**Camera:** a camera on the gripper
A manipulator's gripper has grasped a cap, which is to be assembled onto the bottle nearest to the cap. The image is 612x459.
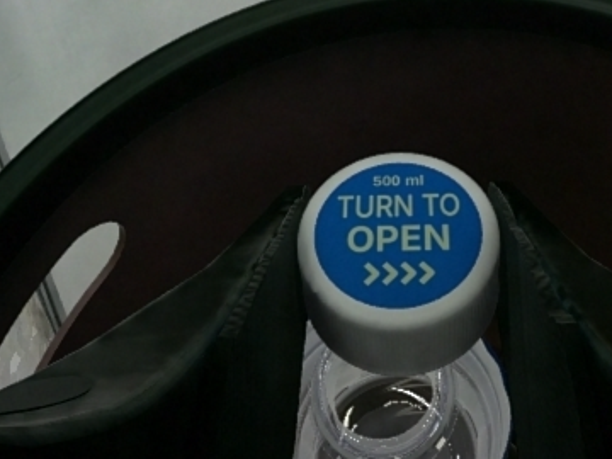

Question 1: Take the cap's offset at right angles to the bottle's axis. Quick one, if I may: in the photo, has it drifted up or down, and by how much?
Up, 7.8 mm
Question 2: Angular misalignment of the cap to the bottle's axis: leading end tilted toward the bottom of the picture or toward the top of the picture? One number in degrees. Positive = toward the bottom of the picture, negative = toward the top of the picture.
14
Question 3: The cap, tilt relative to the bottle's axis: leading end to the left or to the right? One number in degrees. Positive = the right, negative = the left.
1
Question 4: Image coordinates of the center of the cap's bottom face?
[401, 281]
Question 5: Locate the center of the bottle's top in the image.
[380, 378]
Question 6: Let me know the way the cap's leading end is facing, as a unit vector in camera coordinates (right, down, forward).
[0.02, 0.69, 0.72]
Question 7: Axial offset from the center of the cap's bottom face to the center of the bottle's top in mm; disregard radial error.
Unclear when looking along the axis: roughly 35 to 54 mm. A look from the side would help.
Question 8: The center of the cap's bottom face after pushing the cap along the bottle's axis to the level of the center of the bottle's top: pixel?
[404, 338]
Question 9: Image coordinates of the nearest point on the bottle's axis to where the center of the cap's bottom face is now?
[369, 331]
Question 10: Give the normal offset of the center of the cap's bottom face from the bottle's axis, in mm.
9.1 mm
